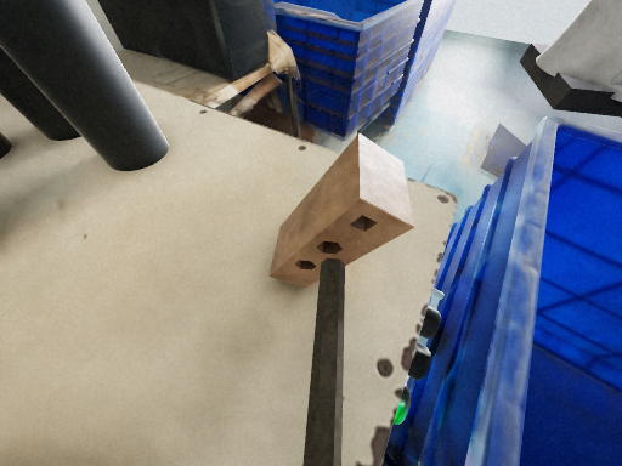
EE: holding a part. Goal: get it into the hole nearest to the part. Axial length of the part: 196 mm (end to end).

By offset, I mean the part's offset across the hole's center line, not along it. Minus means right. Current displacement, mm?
-2.0 mm
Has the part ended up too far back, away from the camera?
No
